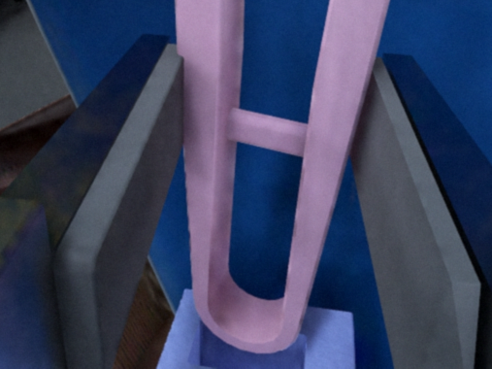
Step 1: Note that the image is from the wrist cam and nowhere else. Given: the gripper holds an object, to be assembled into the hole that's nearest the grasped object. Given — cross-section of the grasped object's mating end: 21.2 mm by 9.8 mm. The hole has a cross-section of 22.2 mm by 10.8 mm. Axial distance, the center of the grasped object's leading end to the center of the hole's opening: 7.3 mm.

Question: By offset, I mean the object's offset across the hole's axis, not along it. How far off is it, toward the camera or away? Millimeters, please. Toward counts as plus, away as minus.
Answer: +2.0 mm
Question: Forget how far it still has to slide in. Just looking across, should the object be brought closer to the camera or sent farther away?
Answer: farther away
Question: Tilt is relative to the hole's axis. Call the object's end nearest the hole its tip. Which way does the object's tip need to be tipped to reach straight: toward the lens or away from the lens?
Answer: Toward the lens, by 5°.
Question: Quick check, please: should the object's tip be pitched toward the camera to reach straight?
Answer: Yes
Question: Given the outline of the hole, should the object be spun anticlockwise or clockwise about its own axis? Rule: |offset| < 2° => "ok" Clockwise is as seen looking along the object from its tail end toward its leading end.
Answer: Anticlockwise
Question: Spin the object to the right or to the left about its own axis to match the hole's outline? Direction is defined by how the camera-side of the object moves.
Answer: Right
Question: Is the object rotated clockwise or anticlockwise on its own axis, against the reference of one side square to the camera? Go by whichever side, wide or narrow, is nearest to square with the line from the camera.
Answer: Clockwise
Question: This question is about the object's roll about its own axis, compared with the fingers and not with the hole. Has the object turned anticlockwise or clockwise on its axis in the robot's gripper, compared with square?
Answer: Clockwise
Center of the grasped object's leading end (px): (249, 329)
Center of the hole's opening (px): (248, 348)
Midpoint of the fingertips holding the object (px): (271, 94)
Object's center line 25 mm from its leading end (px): (259, 227)
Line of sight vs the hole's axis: 41°
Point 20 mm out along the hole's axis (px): (252, 268)
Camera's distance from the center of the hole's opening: 11.3 cm
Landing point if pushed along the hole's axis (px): (248, 357)
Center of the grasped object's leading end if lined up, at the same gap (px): (250, 320)
